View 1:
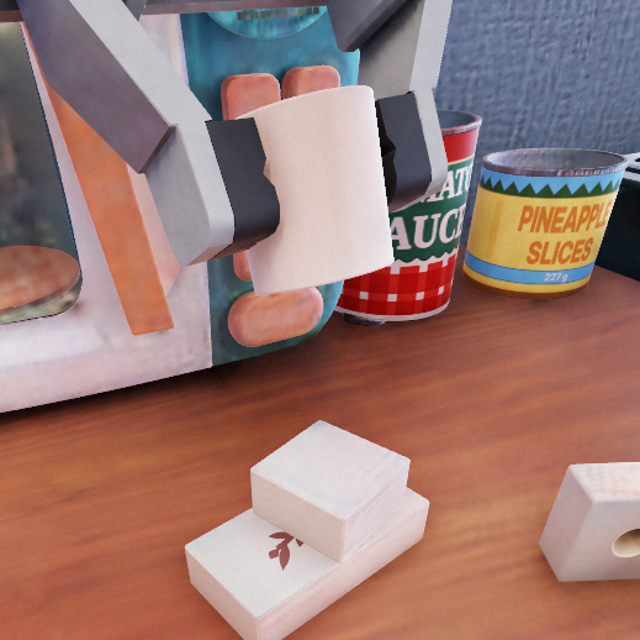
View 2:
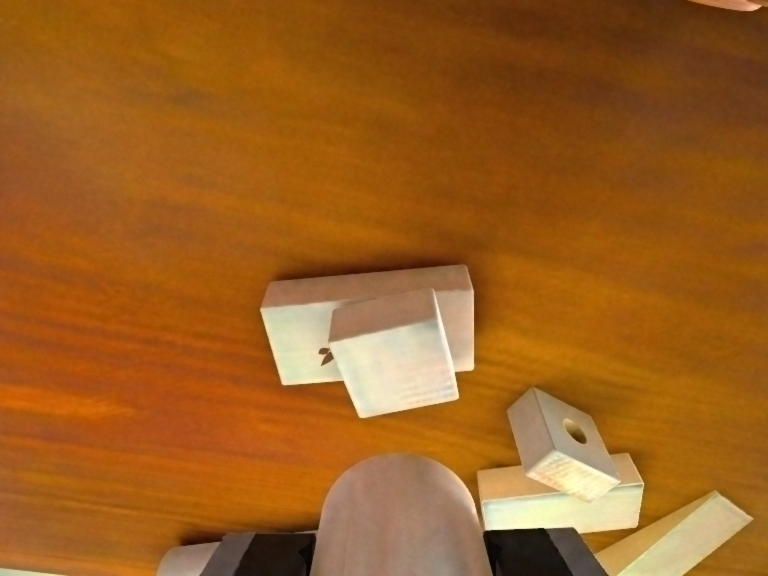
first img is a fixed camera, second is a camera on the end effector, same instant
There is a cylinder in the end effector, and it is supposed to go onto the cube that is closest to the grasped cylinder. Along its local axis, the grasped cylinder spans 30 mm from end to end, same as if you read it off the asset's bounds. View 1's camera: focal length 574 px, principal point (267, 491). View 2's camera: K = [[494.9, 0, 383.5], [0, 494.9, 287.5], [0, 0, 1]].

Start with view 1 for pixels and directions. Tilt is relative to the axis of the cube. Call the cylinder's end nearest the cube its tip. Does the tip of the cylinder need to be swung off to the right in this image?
No.
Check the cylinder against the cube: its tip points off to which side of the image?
Right
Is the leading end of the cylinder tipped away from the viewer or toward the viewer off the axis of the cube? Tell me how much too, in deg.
14.7 deg toward
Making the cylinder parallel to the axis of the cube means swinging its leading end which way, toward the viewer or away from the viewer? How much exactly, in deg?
14.7 deg away
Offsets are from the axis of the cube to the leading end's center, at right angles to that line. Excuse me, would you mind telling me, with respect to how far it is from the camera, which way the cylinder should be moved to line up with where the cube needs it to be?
Nearer the camera
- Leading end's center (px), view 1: (323, 277)
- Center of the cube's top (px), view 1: (330, 463)
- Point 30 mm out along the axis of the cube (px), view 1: (336, 355)
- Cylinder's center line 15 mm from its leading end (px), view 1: (309, 198)
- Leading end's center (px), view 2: (398, 521)
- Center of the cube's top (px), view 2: (395, 372)
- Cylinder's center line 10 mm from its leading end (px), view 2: (400, 562)
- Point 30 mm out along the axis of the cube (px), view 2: (399, 466)
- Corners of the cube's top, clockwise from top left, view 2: (325, 342), (438, 317), (460, 400), (359, 420)
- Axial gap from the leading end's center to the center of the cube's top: 45.9 mm
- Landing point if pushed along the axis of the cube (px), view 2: (393, 359)
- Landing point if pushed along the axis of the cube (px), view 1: (317, 455)
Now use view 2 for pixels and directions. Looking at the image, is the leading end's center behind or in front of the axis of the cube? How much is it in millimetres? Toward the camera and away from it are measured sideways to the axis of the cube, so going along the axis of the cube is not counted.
4.7 mm in front
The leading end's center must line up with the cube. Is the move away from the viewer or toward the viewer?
Away
